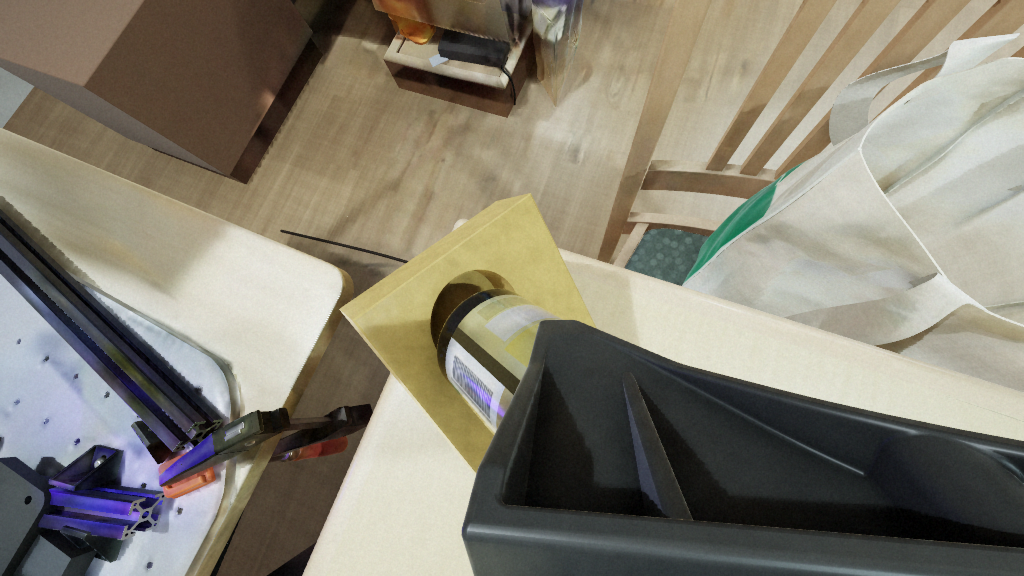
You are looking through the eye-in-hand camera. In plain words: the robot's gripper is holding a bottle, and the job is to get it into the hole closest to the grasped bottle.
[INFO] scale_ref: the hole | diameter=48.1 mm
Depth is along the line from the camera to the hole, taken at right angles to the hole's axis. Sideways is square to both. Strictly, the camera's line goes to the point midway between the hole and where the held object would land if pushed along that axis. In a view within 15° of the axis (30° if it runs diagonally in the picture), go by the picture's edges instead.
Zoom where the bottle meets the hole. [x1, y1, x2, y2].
[310, 230, 540, 460]
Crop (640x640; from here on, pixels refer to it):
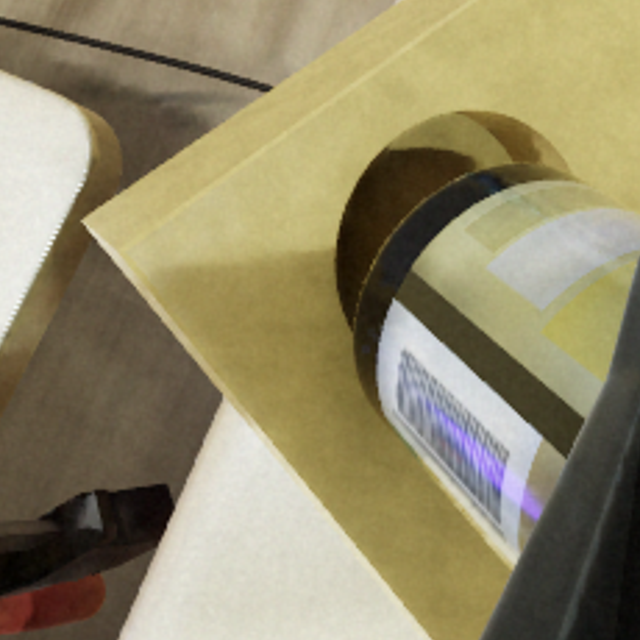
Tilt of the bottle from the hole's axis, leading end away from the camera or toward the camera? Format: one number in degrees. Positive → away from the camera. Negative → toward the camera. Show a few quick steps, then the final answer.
Leading end at (485, 299)
20 mm back along its center line: (557, 357)
If it were straight, that would be at (554, 327)
The difference has a component of 16.0 px away from the camera
At about 5.77 px/mm, that's 16.0 / 5.77 = 2.8 mm
Its back end leans asin(2.8 / 20) = 8° that way, so its leading end points toward the camera
Answer: -8
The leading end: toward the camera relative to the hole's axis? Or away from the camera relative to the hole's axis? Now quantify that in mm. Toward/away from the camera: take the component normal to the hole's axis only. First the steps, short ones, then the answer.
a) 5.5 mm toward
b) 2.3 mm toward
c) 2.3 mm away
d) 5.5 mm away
Leading end at (485, 299), hole at (470, 251)
Gap along the axis ≈ 13.9 mm
Pushed straight in, it lands at (446, 283)
Its miss has a component of 11.7 px toward the camera
Scale that way ≈ 5.17 px/mm
Offset = 11.7 / 5.17 = 2.3 mm
Answer: b
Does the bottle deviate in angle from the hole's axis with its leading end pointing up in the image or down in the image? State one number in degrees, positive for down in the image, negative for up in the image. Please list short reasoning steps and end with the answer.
Leading end at (485, 299)
20 mm back along its center line: (557, 357)
If it were straight, that would be at (554, 327)
The difference has a component of 28.2 px down in the image
At about 7.19 px/mm, that's 28.2 / 7.19 = 3.9 mm
Its back end leans asin(3.9 / 20) = 11° that way, so its leading end points up in the image
Answer: -11
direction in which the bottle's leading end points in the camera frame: [-0.57, -0.31, 0.76]
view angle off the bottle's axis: 41 deg
